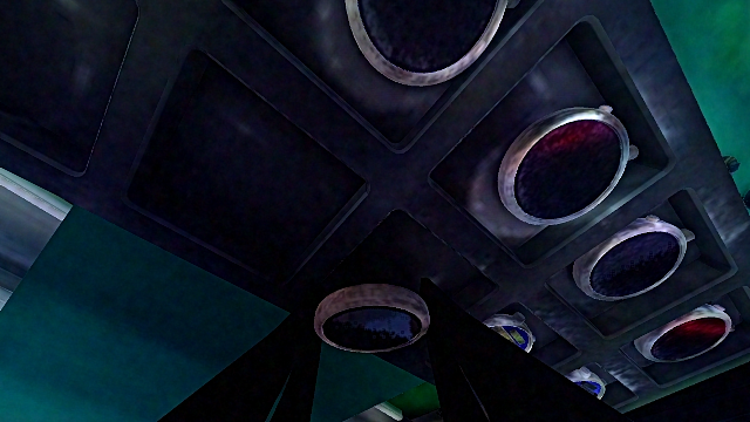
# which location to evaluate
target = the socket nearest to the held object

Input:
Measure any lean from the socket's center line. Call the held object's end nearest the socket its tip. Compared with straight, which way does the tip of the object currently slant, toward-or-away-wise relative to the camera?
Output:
Toward the camera

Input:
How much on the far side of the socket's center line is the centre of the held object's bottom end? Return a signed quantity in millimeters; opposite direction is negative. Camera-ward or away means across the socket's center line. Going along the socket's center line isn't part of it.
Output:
-2

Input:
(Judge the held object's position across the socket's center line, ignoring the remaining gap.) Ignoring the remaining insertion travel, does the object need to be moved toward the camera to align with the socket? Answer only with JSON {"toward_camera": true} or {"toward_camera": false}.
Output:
{"toward_camera": false}

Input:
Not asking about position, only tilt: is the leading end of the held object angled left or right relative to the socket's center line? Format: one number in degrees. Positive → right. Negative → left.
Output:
1
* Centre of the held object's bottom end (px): (371, 311)
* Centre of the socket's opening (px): (403, 294)
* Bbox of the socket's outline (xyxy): [304, 205, 502, 354]
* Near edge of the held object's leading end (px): (365, 280)
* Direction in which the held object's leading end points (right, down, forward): [-0.04, -0.64, 0.77]
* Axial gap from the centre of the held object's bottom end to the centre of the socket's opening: 10 mm
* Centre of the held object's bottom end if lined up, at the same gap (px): (406, 311)
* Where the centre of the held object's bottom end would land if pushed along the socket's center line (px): (371, 293)
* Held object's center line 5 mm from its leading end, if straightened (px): (372, 321)
